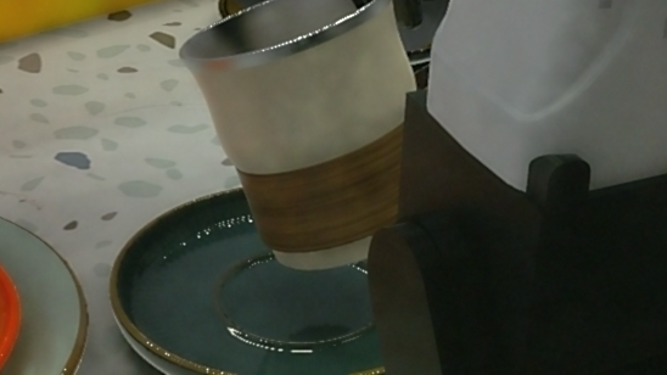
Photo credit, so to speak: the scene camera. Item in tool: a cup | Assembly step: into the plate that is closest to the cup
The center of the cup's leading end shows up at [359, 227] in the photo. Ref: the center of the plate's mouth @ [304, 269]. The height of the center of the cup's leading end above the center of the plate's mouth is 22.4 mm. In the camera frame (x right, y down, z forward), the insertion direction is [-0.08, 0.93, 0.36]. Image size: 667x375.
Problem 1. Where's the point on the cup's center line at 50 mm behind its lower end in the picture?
[316, 103]

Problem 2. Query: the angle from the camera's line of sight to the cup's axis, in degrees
69°

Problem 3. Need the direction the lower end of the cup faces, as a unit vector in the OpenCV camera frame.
[0.28, 0.92, 0.26]

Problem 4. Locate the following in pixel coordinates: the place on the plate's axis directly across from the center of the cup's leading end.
[305, 217]

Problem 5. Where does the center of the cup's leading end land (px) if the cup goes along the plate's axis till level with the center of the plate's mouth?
[357, 279]

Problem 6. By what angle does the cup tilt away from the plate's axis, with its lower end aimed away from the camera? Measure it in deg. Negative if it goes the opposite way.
-8

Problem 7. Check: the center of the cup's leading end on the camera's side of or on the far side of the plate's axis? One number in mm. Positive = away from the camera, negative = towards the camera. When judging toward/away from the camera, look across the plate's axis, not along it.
-6.7

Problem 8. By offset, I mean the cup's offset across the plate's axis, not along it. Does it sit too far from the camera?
No.

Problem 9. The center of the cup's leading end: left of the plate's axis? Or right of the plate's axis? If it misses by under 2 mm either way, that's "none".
Right

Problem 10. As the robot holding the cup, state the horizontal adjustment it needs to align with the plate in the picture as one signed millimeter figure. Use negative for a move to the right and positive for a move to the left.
+20.0 mm

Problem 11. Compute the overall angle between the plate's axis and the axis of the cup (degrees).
21°
